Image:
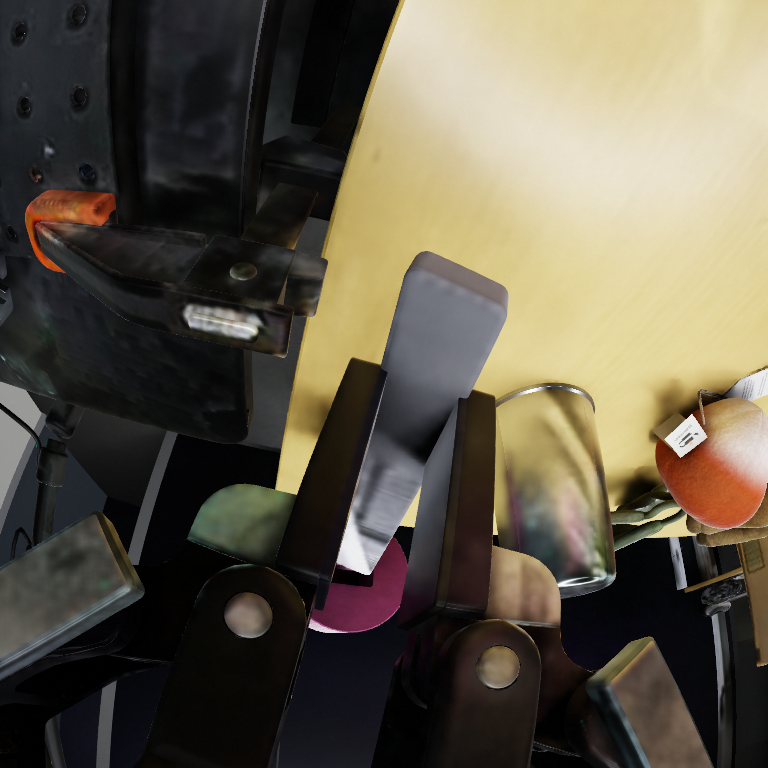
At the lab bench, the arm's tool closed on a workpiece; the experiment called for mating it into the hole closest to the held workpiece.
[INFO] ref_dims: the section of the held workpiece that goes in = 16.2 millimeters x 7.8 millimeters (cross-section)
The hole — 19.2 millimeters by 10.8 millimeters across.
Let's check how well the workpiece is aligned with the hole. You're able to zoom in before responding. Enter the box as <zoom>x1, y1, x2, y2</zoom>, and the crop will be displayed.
<zoom>290, 490, 420, 620</zoom>
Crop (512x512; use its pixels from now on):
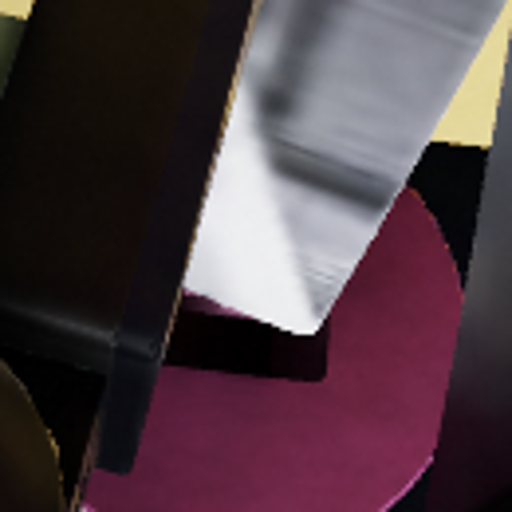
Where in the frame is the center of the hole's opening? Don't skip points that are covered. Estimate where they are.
(235, 321)
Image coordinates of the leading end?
(250, 280)
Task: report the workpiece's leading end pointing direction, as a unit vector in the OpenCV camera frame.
[-0.19, 0.68, 0.71]
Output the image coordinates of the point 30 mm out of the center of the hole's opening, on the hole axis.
(311, 264)
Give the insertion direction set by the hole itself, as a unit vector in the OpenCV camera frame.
[-0.28, 0.58, 0.76]
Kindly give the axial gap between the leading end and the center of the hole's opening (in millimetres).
1.0 mm
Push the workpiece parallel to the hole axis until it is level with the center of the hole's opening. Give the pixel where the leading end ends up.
(248, 281)
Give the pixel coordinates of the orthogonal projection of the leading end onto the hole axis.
(237, 319)
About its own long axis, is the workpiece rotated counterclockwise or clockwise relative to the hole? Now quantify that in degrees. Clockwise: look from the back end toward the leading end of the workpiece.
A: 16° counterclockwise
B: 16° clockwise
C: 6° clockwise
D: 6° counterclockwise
B
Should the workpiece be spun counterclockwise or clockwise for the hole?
Counterclockwise
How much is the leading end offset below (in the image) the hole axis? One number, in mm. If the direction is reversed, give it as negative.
-4.2
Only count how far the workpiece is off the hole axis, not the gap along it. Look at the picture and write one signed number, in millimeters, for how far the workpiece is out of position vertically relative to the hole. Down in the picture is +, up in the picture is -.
-4.2 mm
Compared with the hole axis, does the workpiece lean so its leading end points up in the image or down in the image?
down
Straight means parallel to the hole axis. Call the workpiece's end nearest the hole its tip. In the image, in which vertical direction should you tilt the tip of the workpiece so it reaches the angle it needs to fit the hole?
Up
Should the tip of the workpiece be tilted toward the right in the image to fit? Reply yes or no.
no
